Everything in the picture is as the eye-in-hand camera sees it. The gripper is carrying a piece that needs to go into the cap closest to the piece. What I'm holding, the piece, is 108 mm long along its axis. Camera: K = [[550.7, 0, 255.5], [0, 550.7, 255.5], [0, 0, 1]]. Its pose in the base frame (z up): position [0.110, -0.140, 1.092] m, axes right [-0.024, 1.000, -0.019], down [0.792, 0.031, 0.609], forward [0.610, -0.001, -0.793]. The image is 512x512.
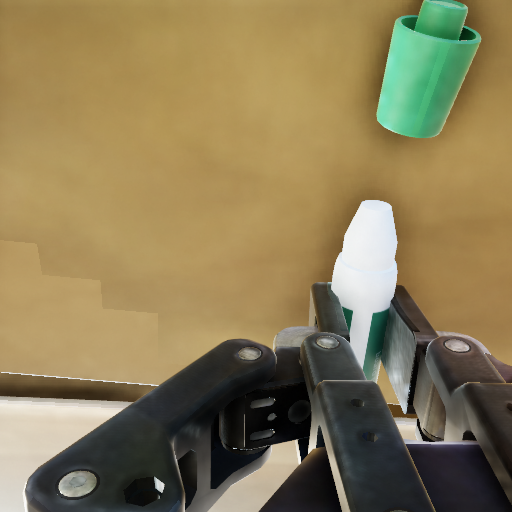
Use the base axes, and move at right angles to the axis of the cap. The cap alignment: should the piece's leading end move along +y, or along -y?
+y
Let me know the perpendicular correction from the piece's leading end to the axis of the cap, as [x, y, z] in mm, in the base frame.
[0.3, 2.5, -2.9]
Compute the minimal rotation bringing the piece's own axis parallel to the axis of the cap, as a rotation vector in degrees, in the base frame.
[1, 11, -4]
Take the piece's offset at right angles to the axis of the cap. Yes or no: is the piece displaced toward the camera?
Yes
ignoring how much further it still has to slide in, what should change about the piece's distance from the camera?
make it farther
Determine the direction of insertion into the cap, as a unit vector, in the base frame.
[-0.99, 0.10, 0.00]
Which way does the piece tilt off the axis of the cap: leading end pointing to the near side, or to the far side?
far side
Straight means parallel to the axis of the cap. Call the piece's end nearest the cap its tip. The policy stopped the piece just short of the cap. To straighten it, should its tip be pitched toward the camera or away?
Its tip should be pitched toward the camera.
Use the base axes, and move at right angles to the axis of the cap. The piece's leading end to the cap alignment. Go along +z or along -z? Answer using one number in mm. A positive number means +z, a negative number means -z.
-2.9
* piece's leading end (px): [376, 205]
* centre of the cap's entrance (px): [408, 123]
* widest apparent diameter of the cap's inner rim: 60 px
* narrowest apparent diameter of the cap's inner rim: 22 px
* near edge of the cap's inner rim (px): [404, 134]
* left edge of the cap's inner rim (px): [379, 116]
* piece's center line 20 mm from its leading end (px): [365, 270]
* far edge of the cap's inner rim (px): [411, 113]
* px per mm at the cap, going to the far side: 1.5
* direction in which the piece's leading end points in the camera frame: [0.06, -0.89, -0.45]
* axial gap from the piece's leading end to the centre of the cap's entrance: 22.6 mm
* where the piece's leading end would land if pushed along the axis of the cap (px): [400, 127]
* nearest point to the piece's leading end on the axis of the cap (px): [383, 200]
